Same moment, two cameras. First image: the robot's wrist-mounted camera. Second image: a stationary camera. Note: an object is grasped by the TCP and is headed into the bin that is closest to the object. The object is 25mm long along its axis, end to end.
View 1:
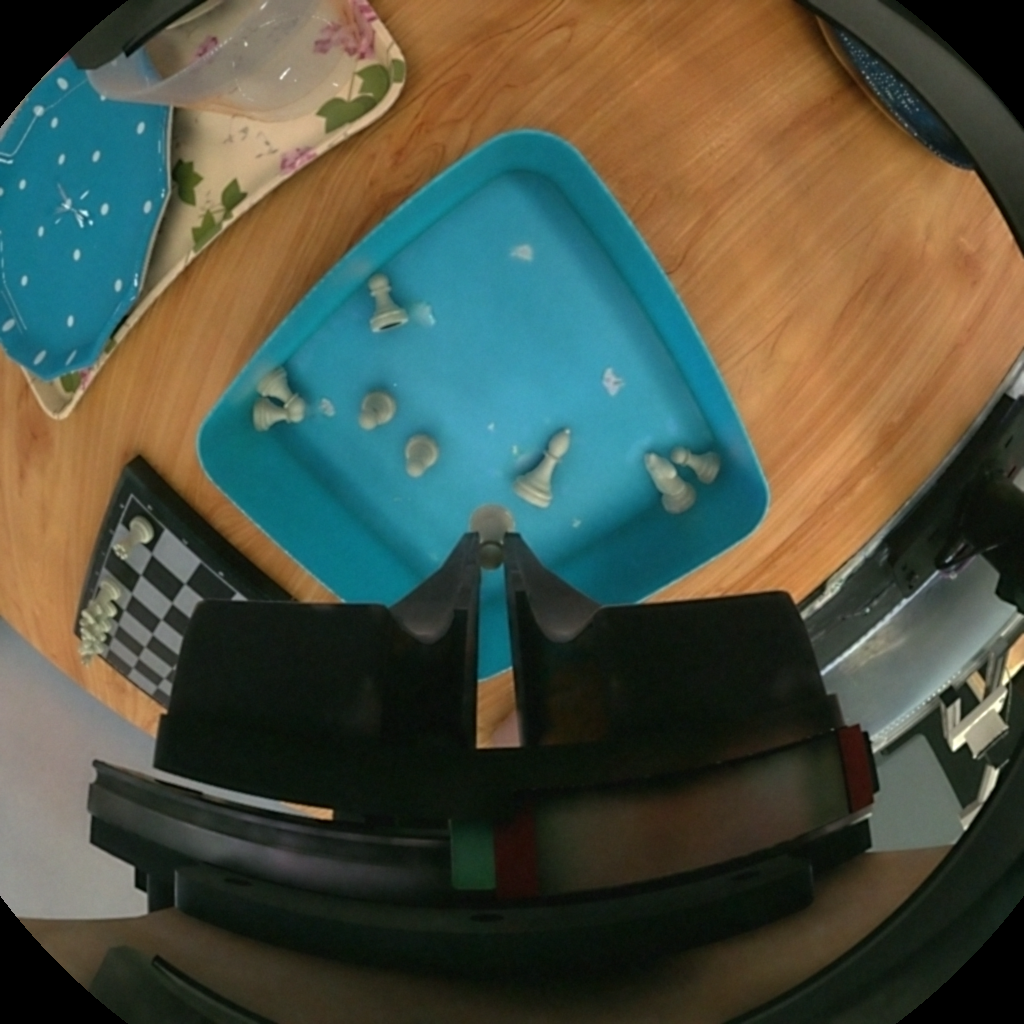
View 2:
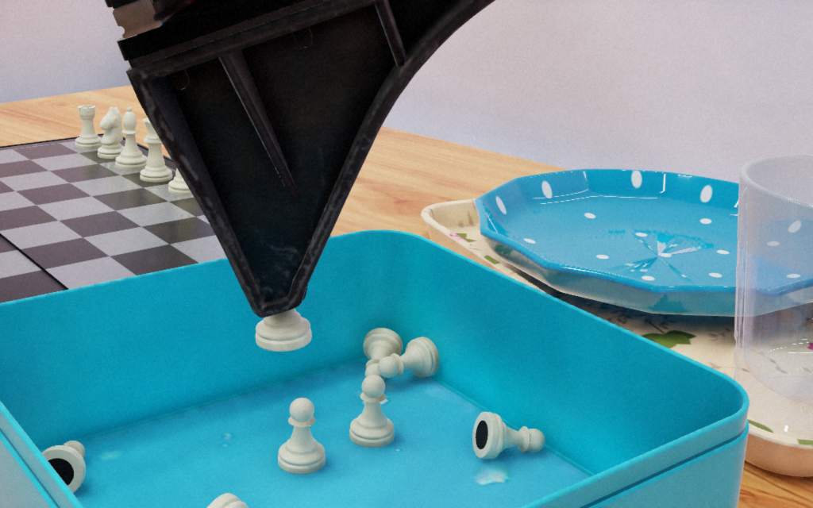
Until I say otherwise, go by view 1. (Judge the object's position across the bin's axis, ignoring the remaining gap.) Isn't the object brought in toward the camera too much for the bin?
No

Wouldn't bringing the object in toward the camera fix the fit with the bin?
Yes

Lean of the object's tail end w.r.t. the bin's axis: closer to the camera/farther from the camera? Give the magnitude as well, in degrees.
3.5° farther

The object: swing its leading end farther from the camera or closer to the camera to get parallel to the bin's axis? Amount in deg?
3.5° farther

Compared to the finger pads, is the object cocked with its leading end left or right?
Right
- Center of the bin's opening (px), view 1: [486, 480]
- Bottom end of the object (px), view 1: [492, 521]
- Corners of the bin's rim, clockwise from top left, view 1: [186, 451], [540, 112], [777, 516], [461, 689]
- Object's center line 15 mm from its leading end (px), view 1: [491, 547]
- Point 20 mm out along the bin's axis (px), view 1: [484, 508]
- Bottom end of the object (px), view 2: [283, 340]
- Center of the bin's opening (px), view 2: [332, 355]
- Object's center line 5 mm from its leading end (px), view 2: [282, 324]
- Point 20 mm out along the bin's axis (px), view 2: [334, 293]
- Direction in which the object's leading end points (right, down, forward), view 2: [0.02, 0.94, 0.33]
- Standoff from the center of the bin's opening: 5 mm
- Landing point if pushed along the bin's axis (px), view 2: [283, 356]
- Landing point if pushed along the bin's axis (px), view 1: [492, 513]

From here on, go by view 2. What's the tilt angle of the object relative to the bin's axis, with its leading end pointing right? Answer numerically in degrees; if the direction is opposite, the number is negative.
+3.4
